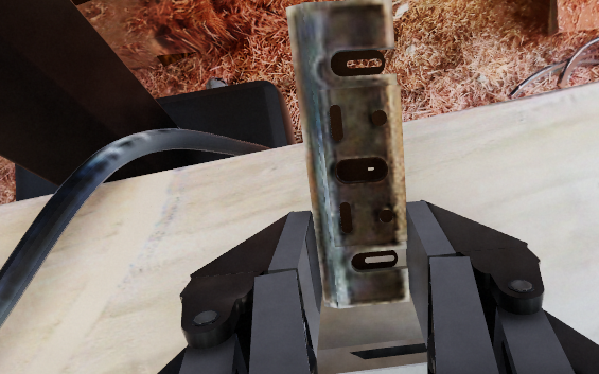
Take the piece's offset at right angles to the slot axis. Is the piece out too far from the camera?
Yes
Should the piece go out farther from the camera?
No
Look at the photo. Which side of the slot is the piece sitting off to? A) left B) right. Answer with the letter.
A
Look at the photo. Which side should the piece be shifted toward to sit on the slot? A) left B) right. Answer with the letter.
B
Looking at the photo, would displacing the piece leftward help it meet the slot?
No
